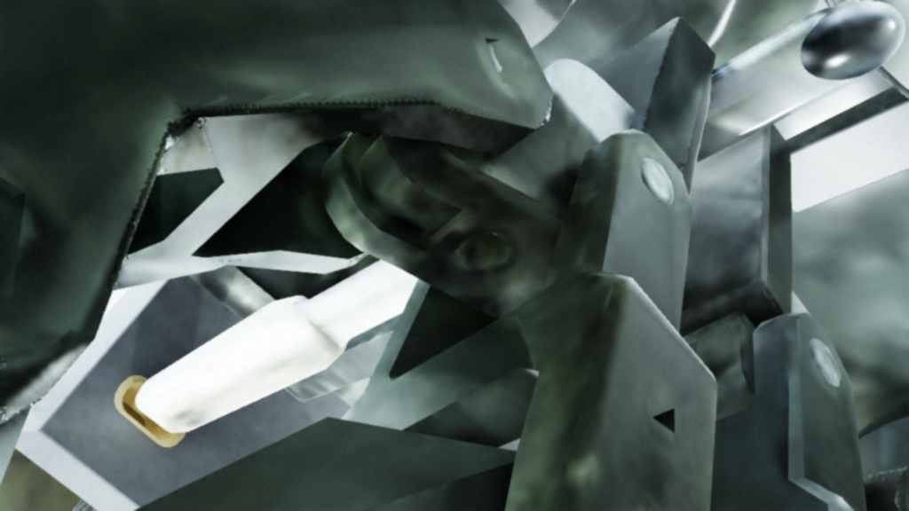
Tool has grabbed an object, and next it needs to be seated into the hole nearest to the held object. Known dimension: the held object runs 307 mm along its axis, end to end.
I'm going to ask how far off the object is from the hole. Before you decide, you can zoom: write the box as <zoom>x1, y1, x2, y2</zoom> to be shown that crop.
<zoom>80, 291, 300, 511</zoom>
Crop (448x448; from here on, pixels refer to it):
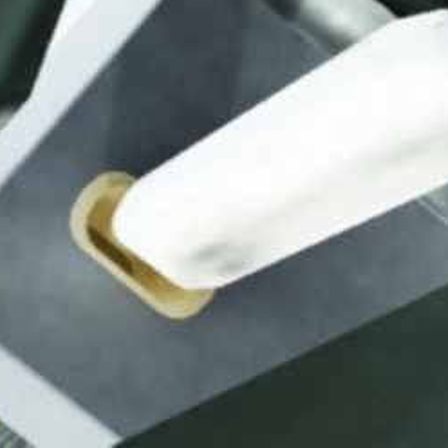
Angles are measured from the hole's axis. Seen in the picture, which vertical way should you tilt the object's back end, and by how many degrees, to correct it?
Down, 9°
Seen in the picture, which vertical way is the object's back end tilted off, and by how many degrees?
Up, 9°
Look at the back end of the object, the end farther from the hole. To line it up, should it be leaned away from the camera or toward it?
Away
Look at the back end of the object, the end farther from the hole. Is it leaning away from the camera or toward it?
Toward it
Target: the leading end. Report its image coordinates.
[159, 245]
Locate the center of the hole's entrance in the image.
[148, 245]
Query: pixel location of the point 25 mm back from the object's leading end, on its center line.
[226, 208]
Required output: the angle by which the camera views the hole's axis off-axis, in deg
25 degrees
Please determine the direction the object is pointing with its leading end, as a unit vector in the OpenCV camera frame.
[-0.61, 0.33, 0.72]
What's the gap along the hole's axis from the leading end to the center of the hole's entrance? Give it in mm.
3.6 mm
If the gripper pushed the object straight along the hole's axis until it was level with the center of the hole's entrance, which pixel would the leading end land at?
[148, 246]
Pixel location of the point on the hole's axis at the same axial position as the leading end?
[158, 243]
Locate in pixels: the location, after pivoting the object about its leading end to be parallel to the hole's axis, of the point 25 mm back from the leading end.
[240, 233]
